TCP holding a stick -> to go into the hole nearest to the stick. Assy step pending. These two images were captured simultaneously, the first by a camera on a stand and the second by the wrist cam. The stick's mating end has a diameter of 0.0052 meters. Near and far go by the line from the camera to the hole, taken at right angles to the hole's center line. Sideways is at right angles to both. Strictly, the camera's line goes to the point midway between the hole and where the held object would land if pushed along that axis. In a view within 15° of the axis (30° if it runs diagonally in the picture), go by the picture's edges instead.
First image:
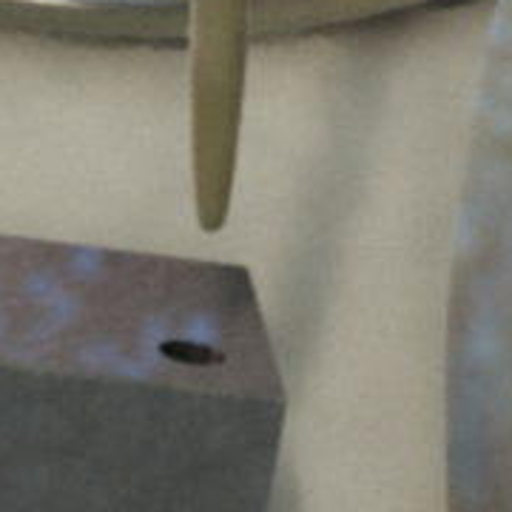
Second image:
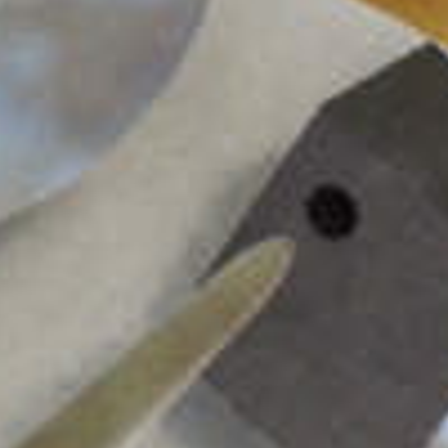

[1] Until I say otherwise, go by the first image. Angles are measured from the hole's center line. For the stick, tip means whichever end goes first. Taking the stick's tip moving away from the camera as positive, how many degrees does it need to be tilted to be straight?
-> -20°

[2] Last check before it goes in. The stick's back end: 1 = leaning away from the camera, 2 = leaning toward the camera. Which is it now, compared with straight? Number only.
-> 2

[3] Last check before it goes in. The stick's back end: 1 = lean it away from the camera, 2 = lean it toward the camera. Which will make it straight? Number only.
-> 1

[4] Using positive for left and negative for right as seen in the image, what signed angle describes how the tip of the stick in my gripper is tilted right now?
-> -6°

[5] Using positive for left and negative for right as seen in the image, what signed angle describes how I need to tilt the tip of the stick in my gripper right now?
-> 6°

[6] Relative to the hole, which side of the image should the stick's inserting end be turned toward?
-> Left
